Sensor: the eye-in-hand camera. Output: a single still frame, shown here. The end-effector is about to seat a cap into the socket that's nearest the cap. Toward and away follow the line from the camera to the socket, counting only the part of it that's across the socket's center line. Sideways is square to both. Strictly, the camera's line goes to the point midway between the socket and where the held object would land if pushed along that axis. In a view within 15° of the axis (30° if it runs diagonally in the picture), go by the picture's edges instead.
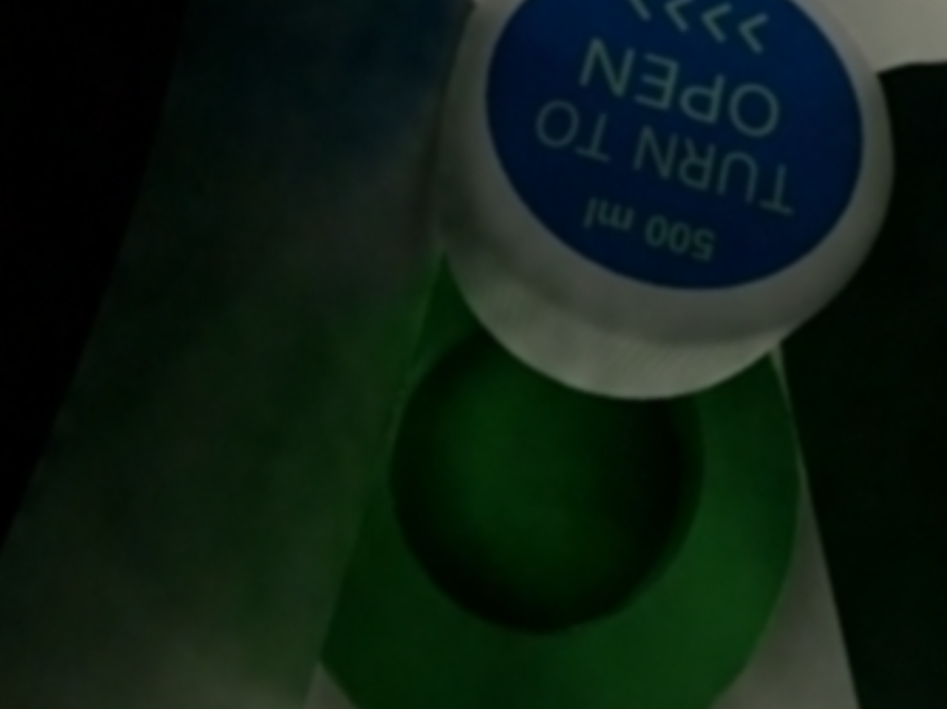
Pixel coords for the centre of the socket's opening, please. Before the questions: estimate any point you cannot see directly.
[551, 444]
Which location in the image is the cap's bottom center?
[631, 198]
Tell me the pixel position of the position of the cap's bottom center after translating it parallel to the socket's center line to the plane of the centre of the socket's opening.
[574, 319]
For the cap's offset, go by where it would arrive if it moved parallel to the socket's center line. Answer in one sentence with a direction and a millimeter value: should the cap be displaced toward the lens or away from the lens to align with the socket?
It should be displaced 12.4 mm toward the lens.
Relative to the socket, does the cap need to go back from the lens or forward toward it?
Forward toward the lens, 12.4 mm.
